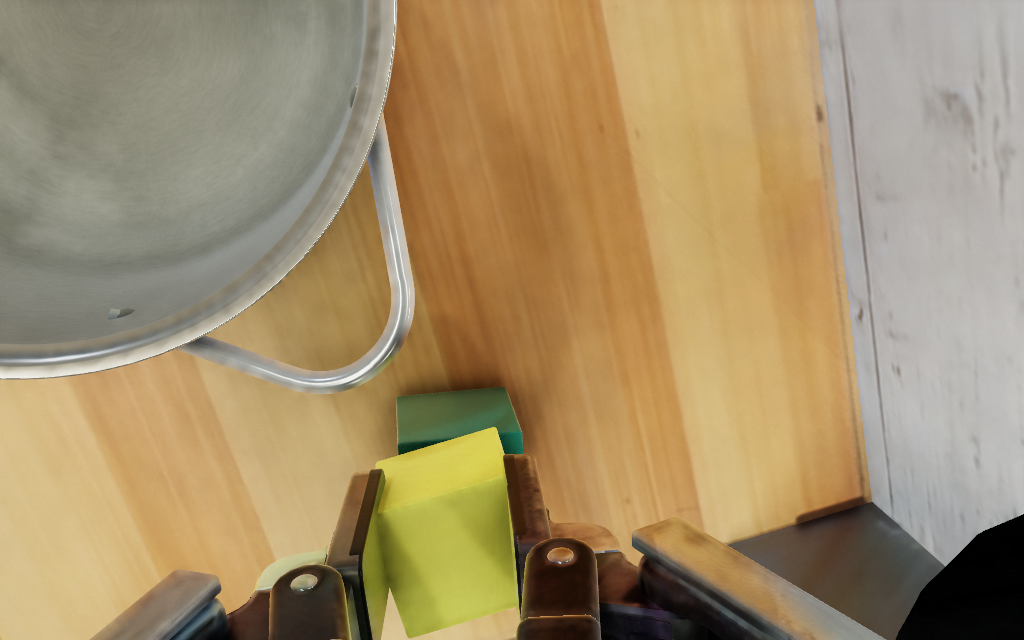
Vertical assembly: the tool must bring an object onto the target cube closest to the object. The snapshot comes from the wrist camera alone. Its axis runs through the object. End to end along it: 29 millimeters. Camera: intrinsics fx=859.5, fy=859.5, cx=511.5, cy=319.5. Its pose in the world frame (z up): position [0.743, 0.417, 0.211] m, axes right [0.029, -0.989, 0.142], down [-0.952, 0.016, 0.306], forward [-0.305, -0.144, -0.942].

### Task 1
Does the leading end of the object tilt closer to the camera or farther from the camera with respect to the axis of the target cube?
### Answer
Farther
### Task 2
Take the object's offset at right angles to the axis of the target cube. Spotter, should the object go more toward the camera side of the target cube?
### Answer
No
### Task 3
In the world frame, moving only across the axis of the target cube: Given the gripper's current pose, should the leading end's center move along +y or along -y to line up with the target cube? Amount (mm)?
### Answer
2.7 mm -y
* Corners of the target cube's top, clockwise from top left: [396, 443], [523, 431], [527, 540], [406, 554]
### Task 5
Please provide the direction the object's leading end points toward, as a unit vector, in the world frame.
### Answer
[-0.09, -0.07, -0.99]
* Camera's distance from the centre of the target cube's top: 20.9 cm
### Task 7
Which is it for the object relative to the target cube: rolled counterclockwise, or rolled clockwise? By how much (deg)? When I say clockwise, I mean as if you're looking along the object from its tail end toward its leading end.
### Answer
13° counterclockwise
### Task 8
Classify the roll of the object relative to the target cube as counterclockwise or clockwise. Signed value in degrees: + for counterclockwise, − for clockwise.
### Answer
13
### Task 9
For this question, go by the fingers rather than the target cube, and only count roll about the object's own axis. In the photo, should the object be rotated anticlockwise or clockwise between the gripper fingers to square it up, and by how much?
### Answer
It should be rotated 11° clockwise between the fingers.
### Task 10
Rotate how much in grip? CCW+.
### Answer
-11°
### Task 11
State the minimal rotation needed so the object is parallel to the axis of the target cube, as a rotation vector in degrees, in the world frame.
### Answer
[4, -5, 0]
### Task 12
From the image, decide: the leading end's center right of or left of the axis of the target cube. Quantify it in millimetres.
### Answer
2.6 mm left
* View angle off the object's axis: 24°
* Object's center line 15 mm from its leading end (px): [454, 527]
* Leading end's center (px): [453, 498]
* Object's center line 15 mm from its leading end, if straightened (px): [459, 532]
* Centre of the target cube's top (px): [464, 493]
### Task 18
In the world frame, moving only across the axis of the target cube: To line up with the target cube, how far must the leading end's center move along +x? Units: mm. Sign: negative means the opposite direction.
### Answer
-0.4
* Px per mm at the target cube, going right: 4.2
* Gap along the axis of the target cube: 2.8 mm
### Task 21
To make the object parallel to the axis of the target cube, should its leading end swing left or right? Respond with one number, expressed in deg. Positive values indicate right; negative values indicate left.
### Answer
-3
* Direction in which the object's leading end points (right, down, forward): [-0.08, -0.22, 0.97]
